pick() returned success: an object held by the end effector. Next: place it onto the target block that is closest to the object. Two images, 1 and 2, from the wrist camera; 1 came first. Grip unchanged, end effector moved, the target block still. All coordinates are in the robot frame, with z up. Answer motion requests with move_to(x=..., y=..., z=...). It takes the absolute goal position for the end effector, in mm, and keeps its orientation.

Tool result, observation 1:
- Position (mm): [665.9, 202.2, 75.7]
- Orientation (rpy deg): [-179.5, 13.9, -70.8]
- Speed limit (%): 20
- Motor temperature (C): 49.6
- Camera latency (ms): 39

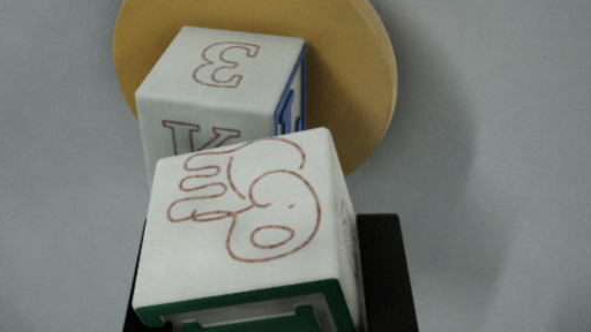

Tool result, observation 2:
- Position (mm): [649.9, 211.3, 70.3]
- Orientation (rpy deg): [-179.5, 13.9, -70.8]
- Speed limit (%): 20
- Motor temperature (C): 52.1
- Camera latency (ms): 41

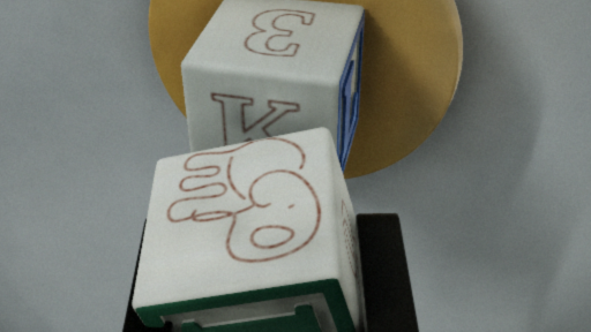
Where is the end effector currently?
[649.9, 211.3, 70.3]

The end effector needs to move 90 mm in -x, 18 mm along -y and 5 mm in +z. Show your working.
Now at [649.9, 211.3, 70.3]
Move by [-90.0, -18.0, 5.0]
x: 649.9 - 90.0 = 559.9
y: 211.3 - 18.0 = 193.3
z: 70.3 + 5.0 = 75.3
So: move_to(x=559.9, y=193.3, z=75.3)

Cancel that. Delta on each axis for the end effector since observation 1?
[-16.0, 9.1, -5.4]

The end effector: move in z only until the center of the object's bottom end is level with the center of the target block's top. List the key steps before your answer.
Now at [649.9, 211.3, 70.3]
Move by [0.0, 0.0, -13.7]
x: 649.9 + 0.0 = 649.9
y: 211.3 + 0.0 = 211.3
z: 70.3 - 13.7 = 56.6
So: move_to(x=649.9, y=211.3, z=56.6)
